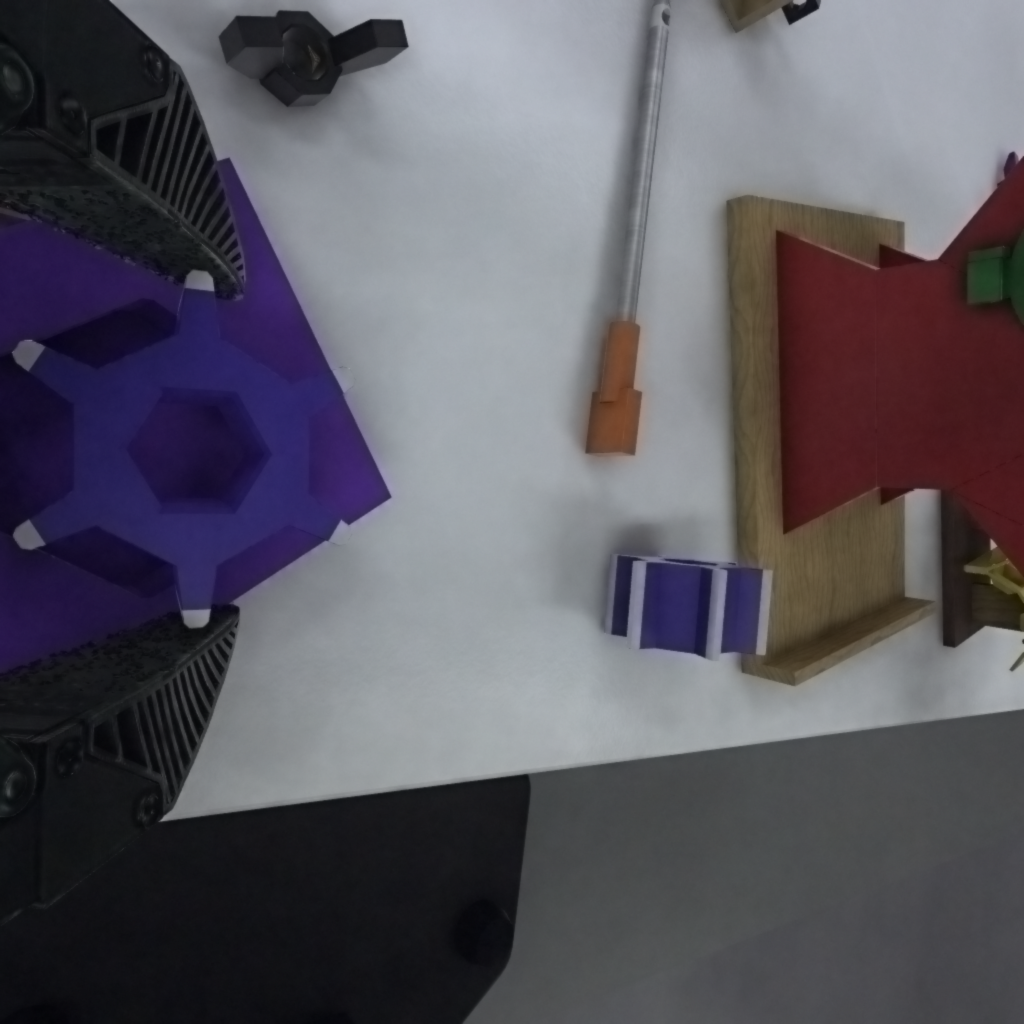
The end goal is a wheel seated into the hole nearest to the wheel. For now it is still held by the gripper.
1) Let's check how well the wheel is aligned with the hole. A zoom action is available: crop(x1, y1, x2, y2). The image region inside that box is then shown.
crop(0, 180, 480, 660)
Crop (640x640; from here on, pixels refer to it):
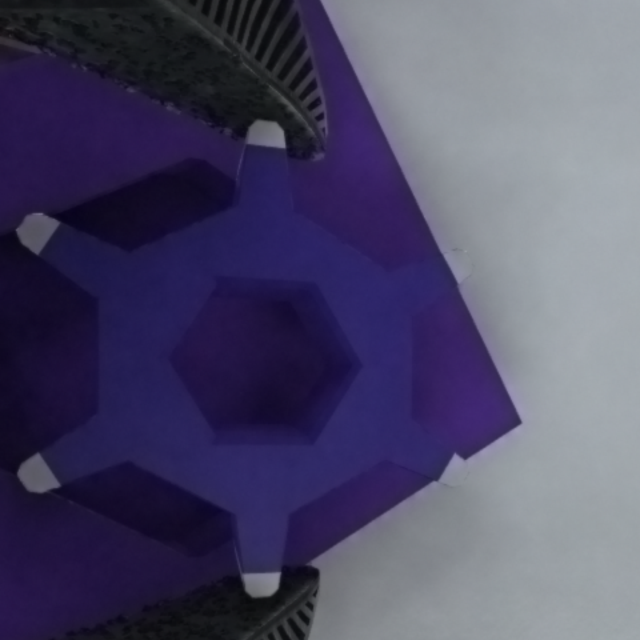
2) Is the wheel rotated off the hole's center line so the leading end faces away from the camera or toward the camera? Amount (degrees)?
away, 14°
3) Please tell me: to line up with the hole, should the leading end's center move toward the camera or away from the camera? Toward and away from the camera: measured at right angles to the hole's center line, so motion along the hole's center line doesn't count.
toward
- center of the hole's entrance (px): (196,360)
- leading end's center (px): (250,361)
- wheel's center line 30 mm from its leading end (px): (261,362)
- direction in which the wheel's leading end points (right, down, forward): [-0.42, -0.07, 0.90]
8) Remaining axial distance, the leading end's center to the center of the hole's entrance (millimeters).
Can't tell exactly from nearly end-on: probably 0 to 22 mm. A look from the side would help.
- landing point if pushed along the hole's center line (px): (227,361)
